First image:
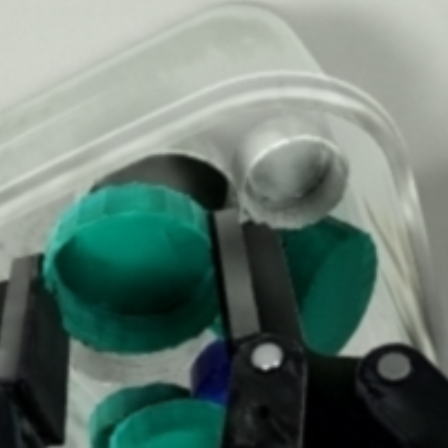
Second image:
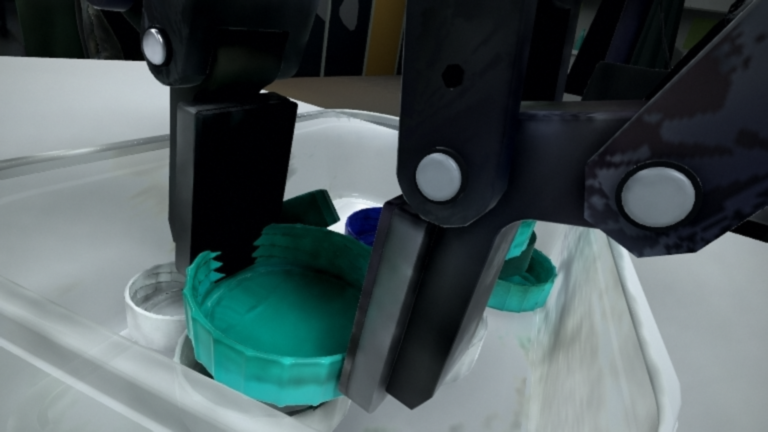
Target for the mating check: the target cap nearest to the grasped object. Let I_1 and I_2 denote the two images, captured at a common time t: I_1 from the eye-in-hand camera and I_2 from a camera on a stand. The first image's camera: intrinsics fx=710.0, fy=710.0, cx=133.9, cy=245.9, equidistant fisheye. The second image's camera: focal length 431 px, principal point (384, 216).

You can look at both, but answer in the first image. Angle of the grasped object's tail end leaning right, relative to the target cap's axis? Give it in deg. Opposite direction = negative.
-6
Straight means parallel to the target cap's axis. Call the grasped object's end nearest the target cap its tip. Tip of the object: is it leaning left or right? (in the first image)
Right.
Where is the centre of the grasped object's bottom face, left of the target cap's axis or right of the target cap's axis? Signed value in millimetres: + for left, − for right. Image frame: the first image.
7
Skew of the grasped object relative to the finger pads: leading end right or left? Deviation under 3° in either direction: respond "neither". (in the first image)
neither
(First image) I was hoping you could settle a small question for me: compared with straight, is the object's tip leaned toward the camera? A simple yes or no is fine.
No
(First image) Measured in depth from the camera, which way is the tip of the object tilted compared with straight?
Away from the camera
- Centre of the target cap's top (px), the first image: (161, 222)
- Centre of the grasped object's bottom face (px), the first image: (135, 253)
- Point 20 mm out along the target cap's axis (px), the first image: (174, 279)
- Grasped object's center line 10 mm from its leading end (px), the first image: (135, 283)
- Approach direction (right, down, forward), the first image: [-0.11, -0.64, 0.76]
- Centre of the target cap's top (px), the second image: (273, 344)
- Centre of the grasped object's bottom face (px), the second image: (294, 324)
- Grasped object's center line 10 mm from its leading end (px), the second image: (301, 287)
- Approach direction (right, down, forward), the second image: [-0.16, 0.90, 0.39]
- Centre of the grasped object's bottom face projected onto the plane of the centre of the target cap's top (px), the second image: (290, 364)
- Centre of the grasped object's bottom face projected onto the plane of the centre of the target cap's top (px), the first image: (130, 224)
